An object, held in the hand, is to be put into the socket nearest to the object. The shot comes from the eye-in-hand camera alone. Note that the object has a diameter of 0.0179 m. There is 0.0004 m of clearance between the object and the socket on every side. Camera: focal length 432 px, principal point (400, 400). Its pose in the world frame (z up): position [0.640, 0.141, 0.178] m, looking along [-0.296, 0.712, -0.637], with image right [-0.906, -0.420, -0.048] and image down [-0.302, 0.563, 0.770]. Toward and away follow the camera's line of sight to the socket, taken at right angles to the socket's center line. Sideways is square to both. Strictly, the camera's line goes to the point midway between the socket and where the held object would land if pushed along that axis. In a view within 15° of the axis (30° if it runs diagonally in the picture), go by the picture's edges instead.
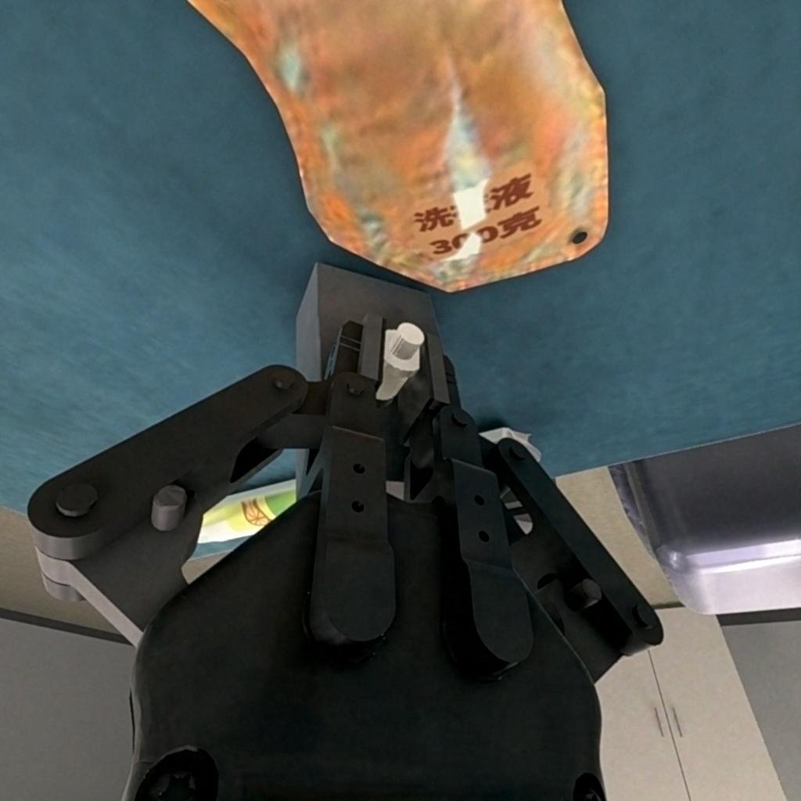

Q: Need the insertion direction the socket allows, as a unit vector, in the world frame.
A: [0.00, 1.00, 0.00]
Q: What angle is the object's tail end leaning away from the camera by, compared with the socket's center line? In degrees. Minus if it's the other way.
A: 0
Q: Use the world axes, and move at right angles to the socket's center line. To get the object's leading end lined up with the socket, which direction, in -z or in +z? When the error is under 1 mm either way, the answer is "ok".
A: ok
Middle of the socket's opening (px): (370, 386)
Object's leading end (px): (378, 384)
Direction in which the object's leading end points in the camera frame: [-0.42, 0.56, 0.72]
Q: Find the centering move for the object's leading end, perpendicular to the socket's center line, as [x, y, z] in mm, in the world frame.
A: [1.6, 0.0, -0.5]
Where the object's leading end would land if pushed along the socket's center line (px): (374, 389)
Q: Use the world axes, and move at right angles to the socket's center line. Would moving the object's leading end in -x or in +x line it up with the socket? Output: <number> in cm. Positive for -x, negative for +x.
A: -0.16
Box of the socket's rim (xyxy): [346, 366, 394, 408]
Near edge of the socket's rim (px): (360, 402)
